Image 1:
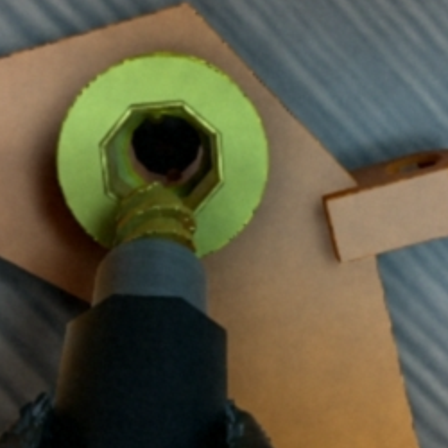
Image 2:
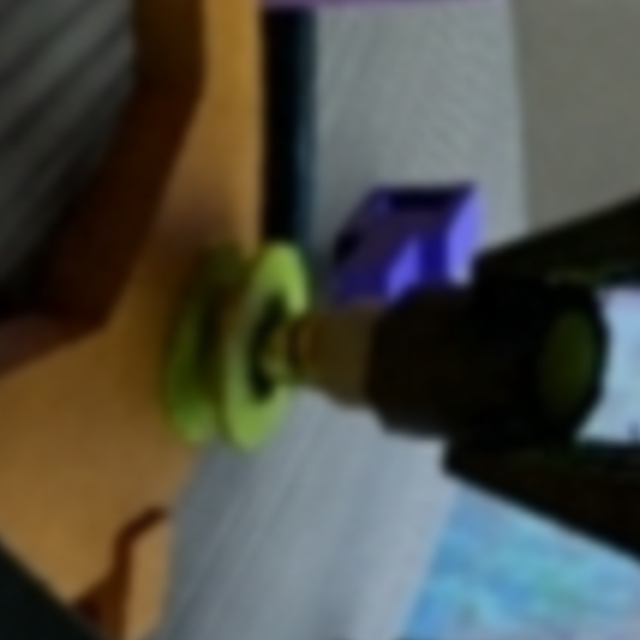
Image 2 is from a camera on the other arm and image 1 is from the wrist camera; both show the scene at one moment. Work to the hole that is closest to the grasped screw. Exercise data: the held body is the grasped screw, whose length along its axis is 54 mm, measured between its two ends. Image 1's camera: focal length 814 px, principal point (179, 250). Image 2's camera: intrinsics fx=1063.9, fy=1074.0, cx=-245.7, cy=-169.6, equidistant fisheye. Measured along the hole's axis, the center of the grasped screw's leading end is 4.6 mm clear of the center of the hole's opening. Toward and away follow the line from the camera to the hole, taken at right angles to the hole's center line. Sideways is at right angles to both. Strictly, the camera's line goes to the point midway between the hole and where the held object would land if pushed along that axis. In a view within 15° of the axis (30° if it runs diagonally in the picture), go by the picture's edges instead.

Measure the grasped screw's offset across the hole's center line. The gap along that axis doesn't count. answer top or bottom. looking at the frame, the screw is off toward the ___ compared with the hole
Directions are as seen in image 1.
bottom
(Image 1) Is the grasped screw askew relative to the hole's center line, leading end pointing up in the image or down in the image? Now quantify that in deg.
Up, 29°
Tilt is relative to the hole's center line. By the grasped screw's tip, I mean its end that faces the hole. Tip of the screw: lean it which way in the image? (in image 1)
Left
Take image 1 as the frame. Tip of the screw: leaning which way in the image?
Right
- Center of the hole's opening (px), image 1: (162, 163)
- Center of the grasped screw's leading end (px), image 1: (157, 207)
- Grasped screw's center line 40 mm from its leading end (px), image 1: (141, 425)
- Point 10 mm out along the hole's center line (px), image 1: (160, 174)
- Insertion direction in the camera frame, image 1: [0.00, -0.27, 0.96]
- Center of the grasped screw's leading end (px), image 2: (285, 347)
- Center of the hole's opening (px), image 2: (271, 347)
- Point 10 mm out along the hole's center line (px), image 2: (328, 353)
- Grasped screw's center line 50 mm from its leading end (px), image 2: (544, 365)
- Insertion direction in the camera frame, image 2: [-0.66, 0.13, 0.74]
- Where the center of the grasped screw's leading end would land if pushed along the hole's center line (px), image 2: (259, 345)
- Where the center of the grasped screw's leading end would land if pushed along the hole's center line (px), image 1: (158, 201)
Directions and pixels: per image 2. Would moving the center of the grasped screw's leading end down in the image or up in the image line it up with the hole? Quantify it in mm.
0 mm
